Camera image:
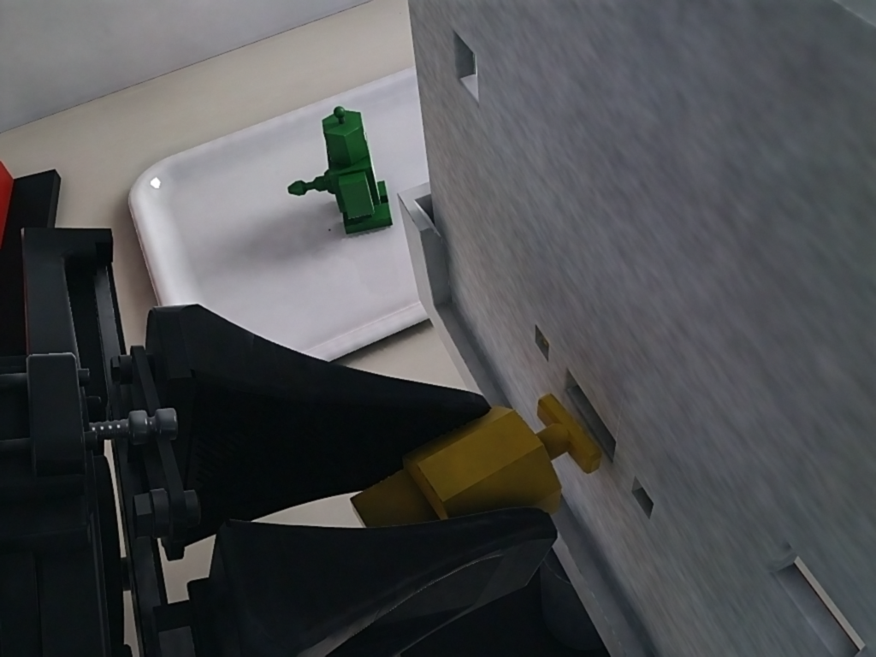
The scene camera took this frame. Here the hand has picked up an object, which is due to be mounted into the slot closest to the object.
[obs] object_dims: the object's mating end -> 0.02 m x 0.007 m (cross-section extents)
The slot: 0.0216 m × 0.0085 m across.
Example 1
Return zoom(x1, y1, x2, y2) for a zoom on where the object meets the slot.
zoom(300, 220, 660, 580)
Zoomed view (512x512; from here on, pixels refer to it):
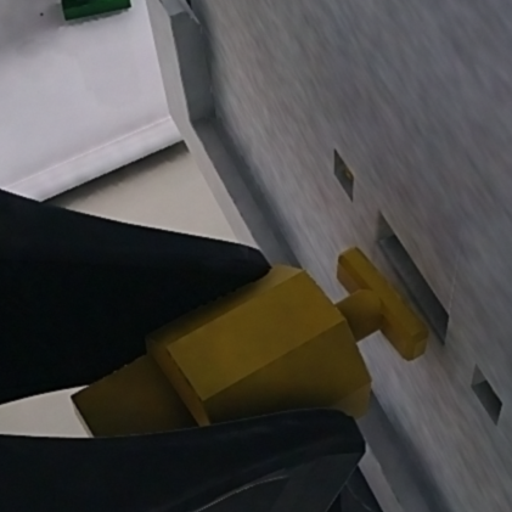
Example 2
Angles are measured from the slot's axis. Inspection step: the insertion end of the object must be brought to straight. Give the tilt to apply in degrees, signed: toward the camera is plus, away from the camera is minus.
6°
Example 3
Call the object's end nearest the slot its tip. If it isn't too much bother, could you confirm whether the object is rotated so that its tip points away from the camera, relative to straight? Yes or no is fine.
Yes
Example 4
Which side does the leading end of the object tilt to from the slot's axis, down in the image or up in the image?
Up
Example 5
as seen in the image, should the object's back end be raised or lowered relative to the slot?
it should be raised.
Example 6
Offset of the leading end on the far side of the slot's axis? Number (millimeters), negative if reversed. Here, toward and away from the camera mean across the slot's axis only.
3.3
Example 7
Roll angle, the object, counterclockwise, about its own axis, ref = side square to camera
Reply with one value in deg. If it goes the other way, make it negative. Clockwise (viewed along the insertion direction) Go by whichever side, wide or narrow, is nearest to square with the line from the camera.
25
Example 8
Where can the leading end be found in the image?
(392, 296)
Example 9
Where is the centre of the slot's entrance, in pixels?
(409, 276)
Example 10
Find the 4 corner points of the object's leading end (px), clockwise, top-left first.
(356, 241), (434, 330), (429, 353), (354, 265)
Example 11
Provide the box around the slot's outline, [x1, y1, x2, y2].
[376, 210, 446, 344]
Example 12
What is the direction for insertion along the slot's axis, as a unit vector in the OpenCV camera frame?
[0.92, -0.34, 0.18]
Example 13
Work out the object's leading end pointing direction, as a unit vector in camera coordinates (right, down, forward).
[0.86, -0.43, 0.30]
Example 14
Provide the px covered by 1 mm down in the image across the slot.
6.4
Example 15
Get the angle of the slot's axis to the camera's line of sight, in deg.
72°
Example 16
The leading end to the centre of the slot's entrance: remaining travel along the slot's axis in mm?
2.9 mm
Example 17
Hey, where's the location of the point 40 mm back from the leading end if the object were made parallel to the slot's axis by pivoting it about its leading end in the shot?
(161, 389)
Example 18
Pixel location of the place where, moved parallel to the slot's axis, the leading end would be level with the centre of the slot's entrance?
(408, 290)
